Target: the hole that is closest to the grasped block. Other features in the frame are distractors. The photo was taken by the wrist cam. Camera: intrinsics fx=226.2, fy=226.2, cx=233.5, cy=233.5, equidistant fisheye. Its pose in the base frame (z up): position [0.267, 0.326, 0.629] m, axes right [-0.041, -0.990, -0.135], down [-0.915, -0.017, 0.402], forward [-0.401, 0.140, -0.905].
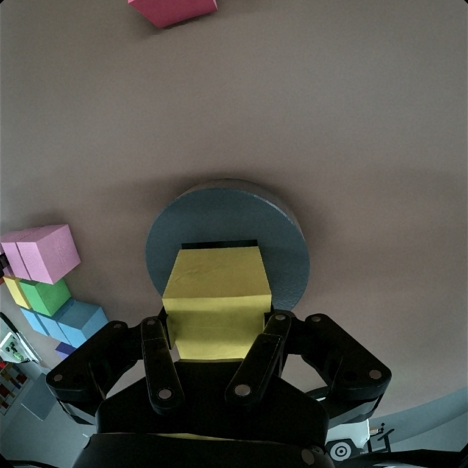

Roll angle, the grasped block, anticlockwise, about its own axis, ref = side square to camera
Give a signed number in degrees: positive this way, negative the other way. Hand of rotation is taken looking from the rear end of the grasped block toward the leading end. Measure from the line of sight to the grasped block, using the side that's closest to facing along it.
6
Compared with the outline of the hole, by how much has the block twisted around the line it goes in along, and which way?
Clockwise, 5°.
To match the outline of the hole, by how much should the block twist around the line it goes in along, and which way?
Anticlockwise, 5°.
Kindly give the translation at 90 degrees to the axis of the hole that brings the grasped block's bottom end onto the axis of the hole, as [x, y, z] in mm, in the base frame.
[-0.1, 0.0, 0.0]
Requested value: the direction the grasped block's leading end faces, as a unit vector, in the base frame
[0.02, 0.16, -0.99]
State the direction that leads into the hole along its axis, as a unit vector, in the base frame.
[0.00, 0.00, -1.00]
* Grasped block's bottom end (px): (221, 279)
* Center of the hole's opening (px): (222, 273)
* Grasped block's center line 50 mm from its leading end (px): (219, 322)
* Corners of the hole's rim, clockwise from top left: (180, 243), (257, 239), (261, 300), (195, 300)
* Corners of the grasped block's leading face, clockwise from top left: (179, 249), (258, 245), (257, 303), (189, 306)
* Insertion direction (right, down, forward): [0.13, -0.40, 0.91]
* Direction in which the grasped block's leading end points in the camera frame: [-0.03, -0.42, 0.91]
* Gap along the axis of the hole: 8.3 mm
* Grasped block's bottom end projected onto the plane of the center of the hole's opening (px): (222, 273)
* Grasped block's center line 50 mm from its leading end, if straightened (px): (207, 321)
